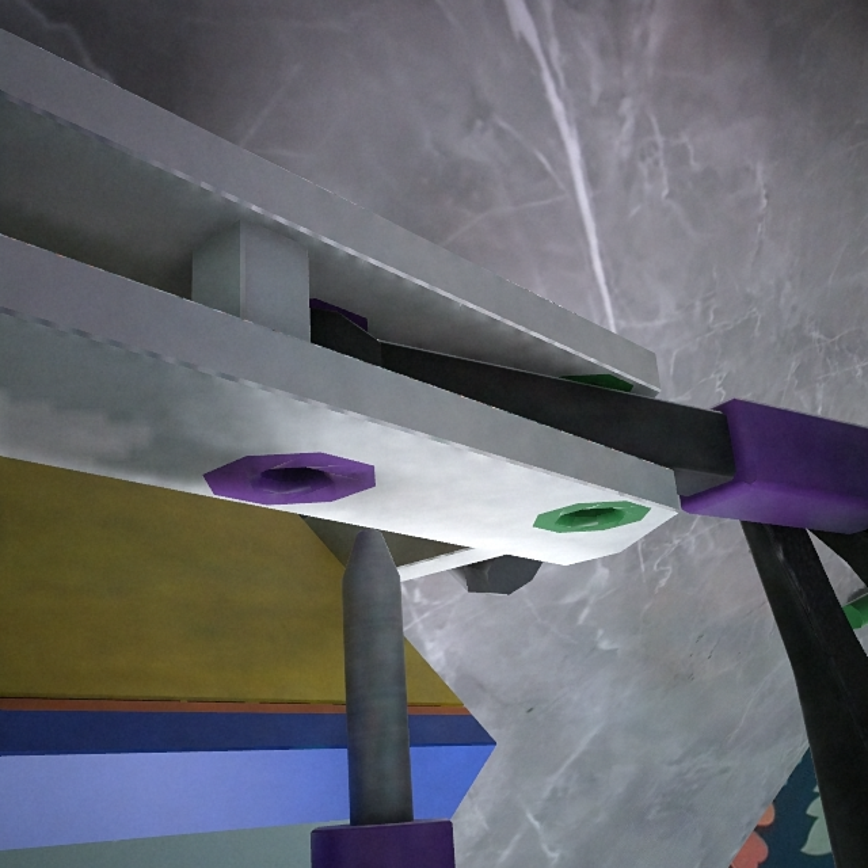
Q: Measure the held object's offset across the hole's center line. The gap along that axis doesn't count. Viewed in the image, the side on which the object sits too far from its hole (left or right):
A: Right
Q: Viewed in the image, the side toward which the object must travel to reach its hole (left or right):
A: Left
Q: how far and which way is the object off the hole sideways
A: 8 mm right
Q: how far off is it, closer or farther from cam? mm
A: farther, 2 mm
